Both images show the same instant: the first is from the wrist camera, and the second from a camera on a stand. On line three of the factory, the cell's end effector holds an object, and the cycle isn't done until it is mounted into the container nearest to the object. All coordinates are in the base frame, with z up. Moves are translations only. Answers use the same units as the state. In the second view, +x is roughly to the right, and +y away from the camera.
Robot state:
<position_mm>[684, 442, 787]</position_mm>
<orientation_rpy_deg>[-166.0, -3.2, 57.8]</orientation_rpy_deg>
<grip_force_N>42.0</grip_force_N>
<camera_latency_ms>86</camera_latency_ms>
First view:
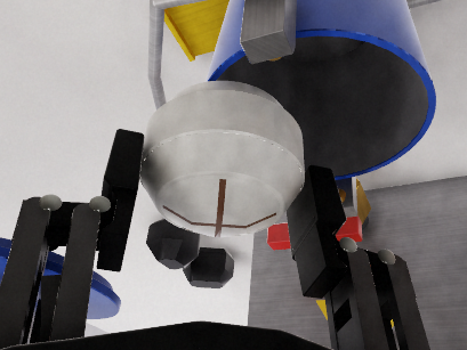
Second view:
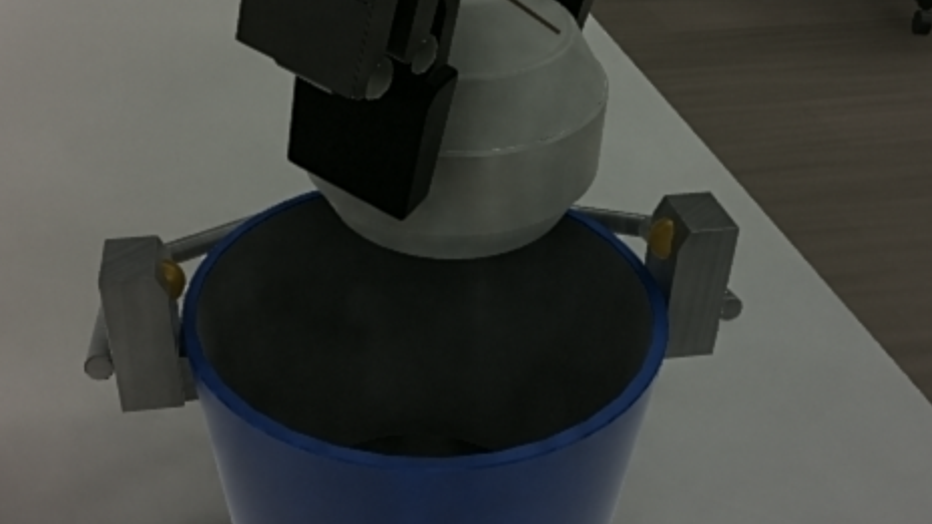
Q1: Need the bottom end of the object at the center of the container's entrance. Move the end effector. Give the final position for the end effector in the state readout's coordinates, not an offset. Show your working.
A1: Now at [684, 442, 787]
Move by [-5, -25, -1]
x: 684 - 5 = 679
y: 442 - 25 = 417
z: 787 - 1 = 786
Answer: [679, 417, 786]
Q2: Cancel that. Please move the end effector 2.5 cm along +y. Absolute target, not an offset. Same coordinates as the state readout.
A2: [684, 467, 787]
